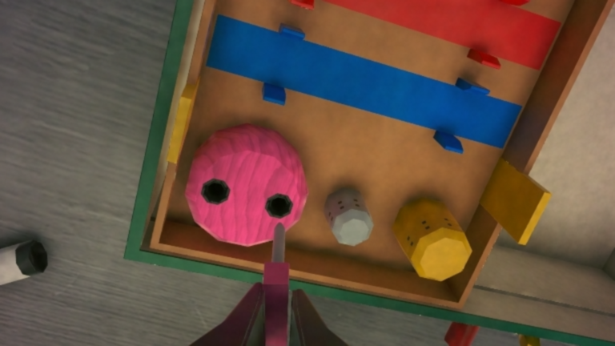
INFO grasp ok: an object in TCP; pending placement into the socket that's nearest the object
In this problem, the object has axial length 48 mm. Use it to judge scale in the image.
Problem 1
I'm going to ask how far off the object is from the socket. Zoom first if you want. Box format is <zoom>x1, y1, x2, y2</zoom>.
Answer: <zoom>220, 180, 330, 290</zoom>
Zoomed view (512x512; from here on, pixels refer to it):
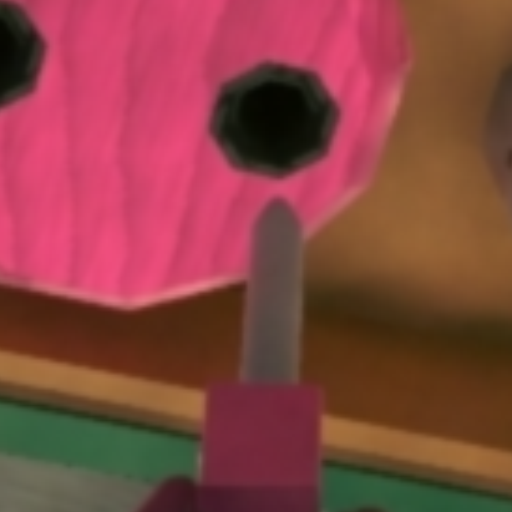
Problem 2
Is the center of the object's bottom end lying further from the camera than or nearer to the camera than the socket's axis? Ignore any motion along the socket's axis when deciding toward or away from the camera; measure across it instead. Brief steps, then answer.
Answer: Leading end at (278, 203), socket at (274, 120)
Gap along the axis ≈ 9.5 mm
Pushed straight in, it lands at (271, 146)
Its miss has a component of 25.3 px further from the camera
Scale that way ≈ 11.11 px/mm
Offset = 25.3 / 11.11 = 2.3 mm
So: Further
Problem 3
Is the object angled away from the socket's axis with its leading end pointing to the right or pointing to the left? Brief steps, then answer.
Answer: Leading end at (278, 203)
30 mm back along its center line: (266, 445)
If it were straight, that would be at (308, 424)
The difference has a component of 44.6 px to the left
At about 15.34 px/mm, that's 44.6 / 15.34 = 2.9 mm
Its back end leans asin(2.9 / 30) = 6° that way, so its leading end points to the right
So: Right
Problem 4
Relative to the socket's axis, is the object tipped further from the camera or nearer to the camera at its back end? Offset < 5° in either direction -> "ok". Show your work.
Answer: If it were straight, the object would be seen about 29° from end-on
It's seen about 32° from end-on
Its back end leans 32 - 29 = 3° further from the camera, so its leading end points nearer to the camera
So: ok
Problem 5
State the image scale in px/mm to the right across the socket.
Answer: 12.5
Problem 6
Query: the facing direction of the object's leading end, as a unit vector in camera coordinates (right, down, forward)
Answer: [-0.02, -0.44, 0.90]
